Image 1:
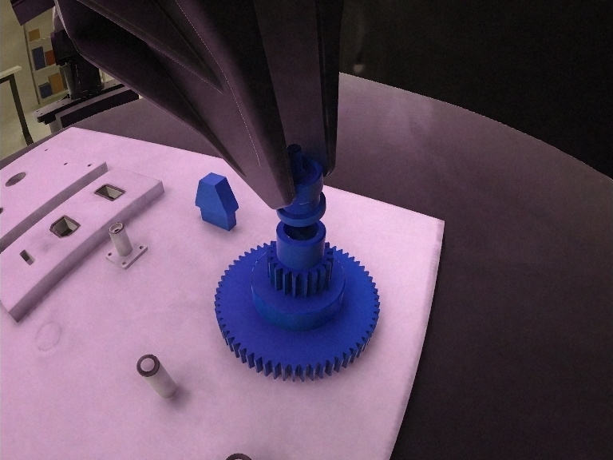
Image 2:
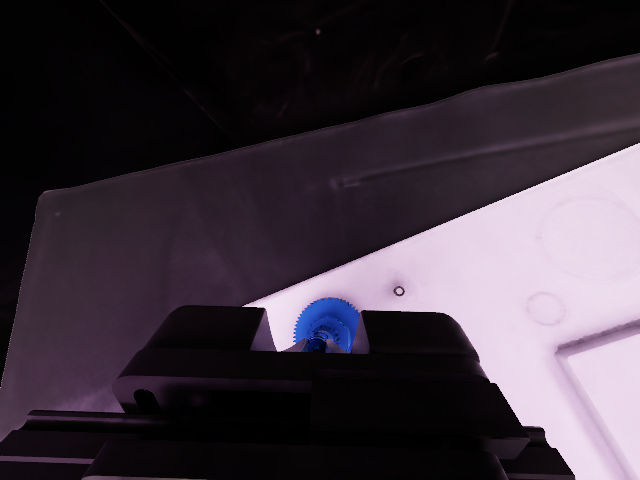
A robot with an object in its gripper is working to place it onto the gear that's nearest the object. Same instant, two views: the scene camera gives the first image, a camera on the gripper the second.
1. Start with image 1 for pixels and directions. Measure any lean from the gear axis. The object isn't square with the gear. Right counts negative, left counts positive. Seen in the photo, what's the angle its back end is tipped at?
6.4°
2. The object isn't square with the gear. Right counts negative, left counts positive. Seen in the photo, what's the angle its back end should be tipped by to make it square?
-6.4°
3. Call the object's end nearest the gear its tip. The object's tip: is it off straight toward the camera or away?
Away, by 12.3°.
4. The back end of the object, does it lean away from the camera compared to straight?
No
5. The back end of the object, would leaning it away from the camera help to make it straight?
Yes
